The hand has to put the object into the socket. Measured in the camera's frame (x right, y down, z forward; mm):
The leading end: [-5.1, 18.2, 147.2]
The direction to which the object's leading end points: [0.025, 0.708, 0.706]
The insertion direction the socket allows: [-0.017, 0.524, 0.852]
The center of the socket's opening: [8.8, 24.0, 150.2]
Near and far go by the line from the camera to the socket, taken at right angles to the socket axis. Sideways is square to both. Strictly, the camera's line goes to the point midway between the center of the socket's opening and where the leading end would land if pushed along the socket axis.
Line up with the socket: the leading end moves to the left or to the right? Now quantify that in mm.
right, 14 mm
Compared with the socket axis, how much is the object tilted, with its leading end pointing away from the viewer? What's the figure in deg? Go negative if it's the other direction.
-13
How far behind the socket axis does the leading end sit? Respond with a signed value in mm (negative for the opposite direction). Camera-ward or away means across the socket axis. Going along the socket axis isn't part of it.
2
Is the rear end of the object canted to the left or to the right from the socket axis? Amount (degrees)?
left, 3°
